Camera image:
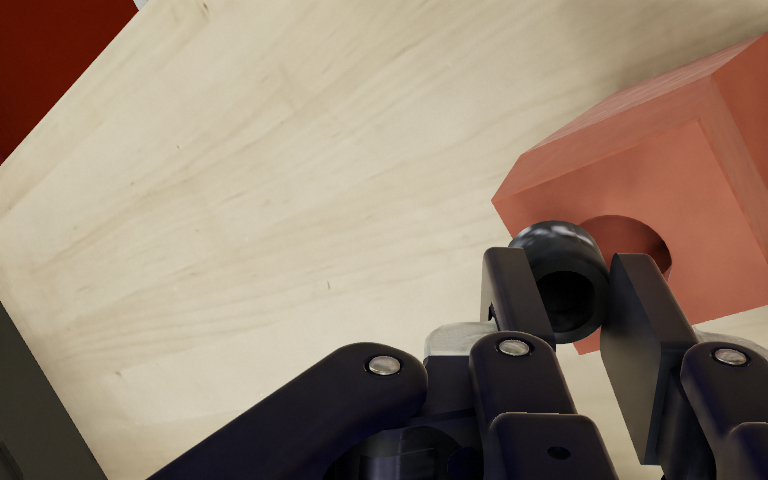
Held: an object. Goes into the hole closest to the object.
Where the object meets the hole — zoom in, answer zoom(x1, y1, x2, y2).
zoom(390, 110, 740, 460)
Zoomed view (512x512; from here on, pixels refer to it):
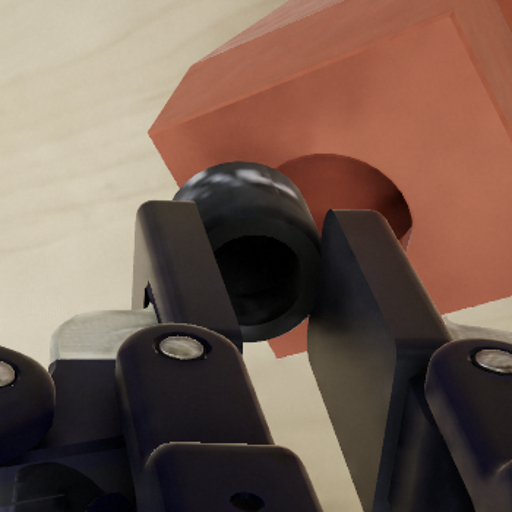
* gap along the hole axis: 1.34 cm
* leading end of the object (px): (235, 227)

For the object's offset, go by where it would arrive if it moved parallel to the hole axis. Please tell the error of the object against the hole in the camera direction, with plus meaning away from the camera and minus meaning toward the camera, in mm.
-1.9 mm

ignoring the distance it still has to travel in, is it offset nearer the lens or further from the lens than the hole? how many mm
nearer the lens, 1.9 mm
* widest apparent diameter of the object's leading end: 147 px
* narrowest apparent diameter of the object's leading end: 128 px
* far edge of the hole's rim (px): (303, 284)
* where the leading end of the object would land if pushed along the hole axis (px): (256, 183)
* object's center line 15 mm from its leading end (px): (249, 275)
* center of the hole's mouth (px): (329, 224)

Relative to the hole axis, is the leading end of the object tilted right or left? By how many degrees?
left, 17°

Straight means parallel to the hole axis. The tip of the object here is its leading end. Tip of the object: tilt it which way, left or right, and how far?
17° to the right

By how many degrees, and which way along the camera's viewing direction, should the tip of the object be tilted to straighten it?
12° toward the camera

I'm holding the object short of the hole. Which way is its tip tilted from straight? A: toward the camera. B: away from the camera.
B
